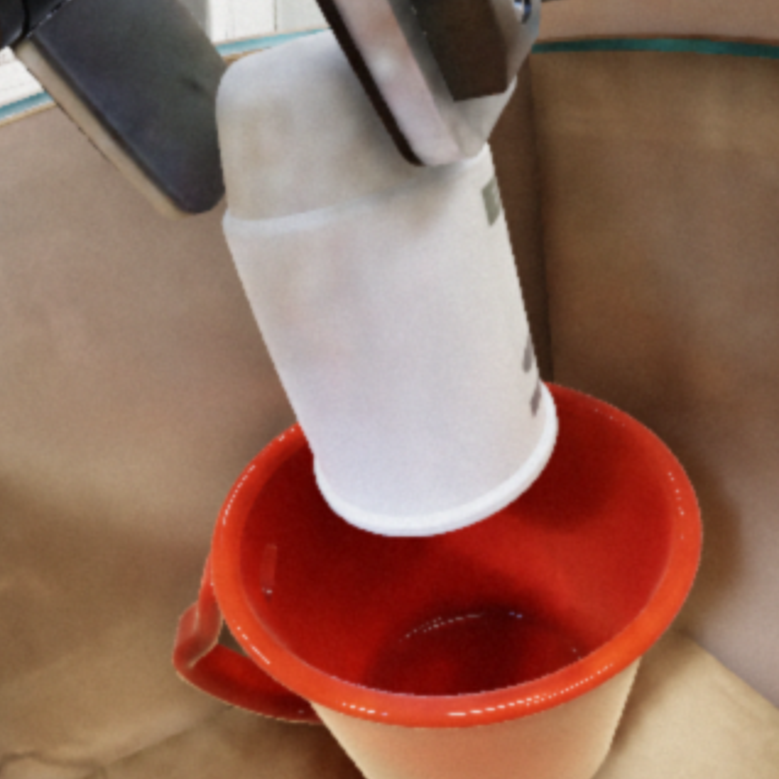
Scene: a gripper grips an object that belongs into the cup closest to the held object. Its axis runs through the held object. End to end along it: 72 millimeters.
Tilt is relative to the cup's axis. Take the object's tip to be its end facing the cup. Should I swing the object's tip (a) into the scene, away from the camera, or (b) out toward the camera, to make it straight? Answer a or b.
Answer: b
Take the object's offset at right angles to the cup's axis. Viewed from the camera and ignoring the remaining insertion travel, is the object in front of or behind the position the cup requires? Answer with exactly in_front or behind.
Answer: behind
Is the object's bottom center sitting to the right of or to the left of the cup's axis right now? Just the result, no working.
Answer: left
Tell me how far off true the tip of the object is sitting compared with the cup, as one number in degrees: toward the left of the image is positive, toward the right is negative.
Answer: -9°
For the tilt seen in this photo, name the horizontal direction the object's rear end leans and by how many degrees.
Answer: Left, 9°
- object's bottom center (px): (435, 442)
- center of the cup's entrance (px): (449, 493)
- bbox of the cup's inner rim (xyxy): [231, 380, 680, 694]
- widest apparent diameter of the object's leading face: 244 px
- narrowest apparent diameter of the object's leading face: 164 px
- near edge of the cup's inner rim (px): (479, 692)
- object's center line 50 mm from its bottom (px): (355, 183)
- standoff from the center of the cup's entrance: 5.9 mm
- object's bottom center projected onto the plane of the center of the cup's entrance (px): (438, 467)
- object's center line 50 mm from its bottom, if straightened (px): (411, 164)
